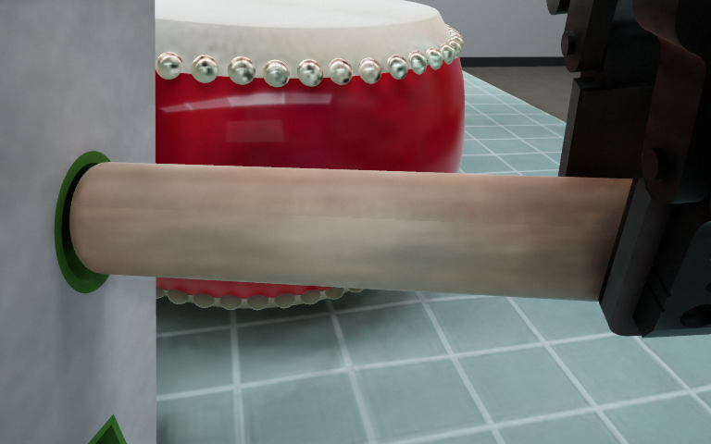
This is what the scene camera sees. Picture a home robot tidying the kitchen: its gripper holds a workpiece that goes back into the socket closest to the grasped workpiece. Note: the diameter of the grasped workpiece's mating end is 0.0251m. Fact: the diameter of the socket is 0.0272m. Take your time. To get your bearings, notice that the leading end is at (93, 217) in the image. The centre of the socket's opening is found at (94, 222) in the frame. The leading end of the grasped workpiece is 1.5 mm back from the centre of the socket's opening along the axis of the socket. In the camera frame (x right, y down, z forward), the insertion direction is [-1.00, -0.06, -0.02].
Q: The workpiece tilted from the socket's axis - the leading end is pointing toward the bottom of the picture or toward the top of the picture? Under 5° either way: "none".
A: none
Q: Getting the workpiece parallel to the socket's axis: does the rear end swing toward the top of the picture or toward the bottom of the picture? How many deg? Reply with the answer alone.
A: down, 1°
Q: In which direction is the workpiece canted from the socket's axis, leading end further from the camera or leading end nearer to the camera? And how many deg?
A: further, 1°
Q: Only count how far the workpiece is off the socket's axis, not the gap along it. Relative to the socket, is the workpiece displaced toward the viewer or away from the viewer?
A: Toward the viewer
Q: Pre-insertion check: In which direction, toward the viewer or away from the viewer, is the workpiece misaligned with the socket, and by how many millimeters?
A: Toward the viewer, 3.6 mm
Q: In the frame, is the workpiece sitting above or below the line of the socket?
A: Above
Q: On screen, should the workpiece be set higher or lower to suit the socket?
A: lower
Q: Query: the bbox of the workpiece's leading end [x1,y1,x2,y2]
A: [64, 164, 117, 270]
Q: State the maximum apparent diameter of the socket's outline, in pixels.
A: 119 px
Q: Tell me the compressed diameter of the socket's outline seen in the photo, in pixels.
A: 57 px
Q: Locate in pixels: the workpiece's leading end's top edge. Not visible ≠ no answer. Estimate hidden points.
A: (96, 164)
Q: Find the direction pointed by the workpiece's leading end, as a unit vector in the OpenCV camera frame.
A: [-1.00, -0.04, -0.01]
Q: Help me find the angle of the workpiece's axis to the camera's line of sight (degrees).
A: 64°
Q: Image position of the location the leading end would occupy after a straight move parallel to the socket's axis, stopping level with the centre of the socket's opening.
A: (86, 217)
